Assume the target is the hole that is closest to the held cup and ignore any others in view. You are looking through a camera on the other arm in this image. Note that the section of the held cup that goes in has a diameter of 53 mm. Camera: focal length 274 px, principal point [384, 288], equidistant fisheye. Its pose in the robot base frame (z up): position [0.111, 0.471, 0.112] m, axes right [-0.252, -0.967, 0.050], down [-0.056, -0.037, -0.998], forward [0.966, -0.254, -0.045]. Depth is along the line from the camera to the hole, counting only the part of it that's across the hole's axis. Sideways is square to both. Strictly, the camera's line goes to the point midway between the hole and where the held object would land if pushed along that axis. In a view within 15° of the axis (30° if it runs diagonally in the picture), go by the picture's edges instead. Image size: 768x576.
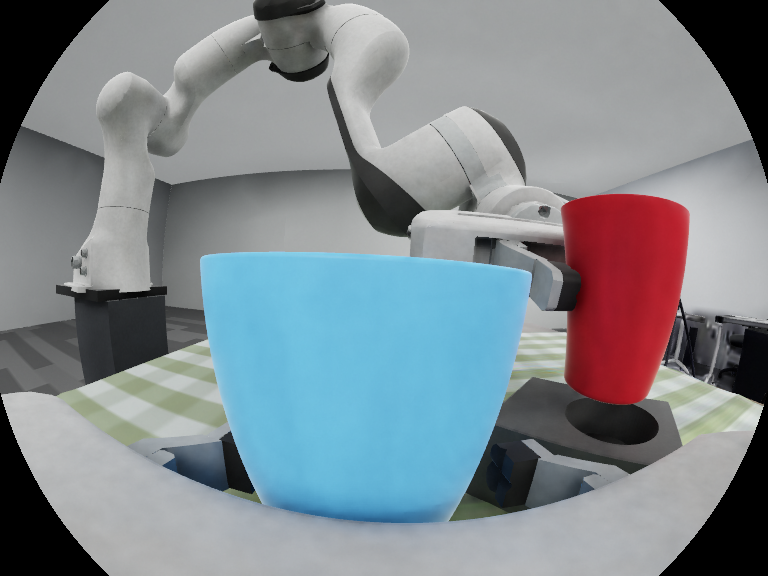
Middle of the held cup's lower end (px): [605, 384]
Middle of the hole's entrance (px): [612, 417]
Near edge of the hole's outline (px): [605, 442]
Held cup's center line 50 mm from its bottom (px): [624, 281]
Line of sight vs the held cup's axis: 70.1°
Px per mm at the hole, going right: 1.8
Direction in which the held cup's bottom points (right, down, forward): [-0.04, 0.99, 0.10]
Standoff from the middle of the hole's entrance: 16.4 mm
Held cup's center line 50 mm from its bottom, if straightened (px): [620, 280]
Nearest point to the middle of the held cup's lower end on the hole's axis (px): [621, 387]
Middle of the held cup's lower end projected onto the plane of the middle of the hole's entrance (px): [597, 415]
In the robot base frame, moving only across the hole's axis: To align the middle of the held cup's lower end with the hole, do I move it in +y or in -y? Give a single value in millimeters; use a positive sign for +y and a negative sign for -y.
-4.7
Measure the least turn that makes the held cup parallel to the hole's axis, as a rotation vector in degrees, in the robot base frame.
[1, 3, 0]
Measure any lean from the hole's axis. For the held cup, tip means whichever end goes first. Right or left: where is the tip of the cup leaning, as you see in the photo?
left
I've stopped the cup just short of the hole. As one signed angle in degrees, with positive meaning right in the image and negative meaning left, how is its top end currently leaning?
2.1°
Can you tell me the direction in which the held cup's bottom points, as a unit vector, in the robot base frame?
[0.05, -0.02, -1.00]
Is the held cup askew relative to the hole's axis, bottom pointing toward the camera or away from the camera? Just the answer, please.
Away
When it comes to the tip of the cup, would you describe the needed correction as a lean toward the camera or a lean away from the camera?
Toward
